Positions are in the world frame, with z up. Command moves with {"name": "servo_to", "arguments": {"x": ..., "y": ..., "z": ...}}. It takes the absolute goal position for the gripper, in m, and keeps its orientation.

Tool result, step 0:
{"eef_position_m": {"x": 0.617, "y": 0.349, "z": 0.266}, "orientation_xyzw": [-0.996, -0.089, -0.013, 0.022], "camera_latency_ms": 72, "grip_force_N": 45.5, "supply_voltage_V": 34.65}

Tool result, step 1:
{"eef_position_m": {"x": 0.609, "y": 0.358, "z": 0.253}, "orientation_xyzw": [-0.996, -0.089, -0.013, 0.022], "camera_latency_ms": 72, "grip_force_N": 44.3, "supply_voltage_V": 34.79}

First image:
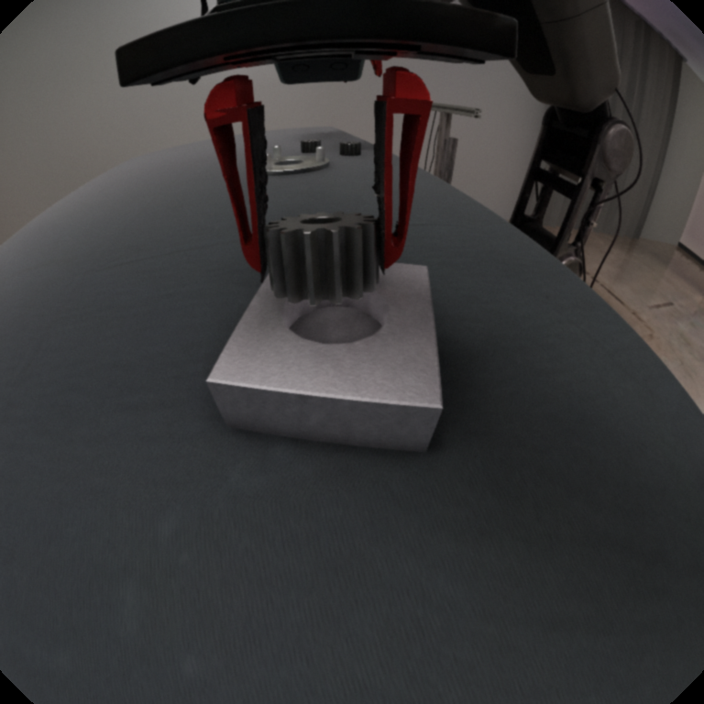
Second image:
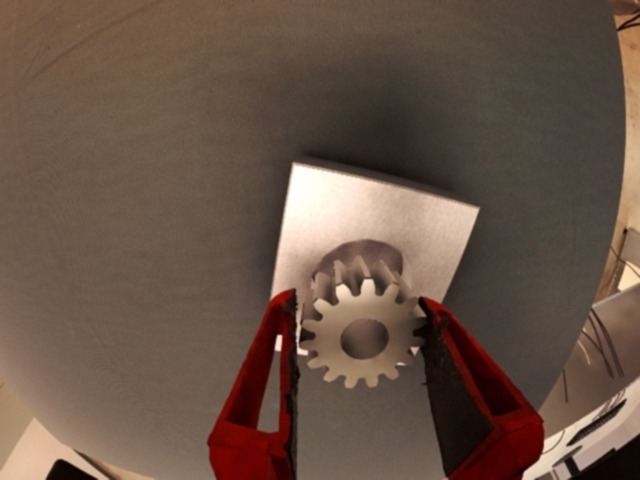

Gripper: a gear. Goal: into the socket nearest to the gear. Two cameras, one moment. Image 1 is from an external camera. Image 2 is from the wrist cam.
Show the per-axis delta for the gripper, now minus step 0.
{"x": -0.008, "y": 0.009, "z": -0.013}

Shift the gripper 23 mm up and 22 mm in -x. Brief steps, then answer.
Now at {"x": 0.609, "y": 0.358, "z": 0.253}
Move by {"x": -0.022, "y": 0.000, "z": 0.023}
x: 0.609 - 0.022 = 0.587
y: 0.358 + 0.000 = 0.358
z: 0.253 + 0.023 = 0.276
So: {"name": "servo_to", "arguments": {"x": 0.587, "y": 0.358, "z": 0.276}}

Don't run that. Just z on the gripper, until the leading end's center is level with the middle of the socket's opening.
{"name": "servo_to", "arguments": {"x": 0.609, "y": 0.358, "z": 0.240}}
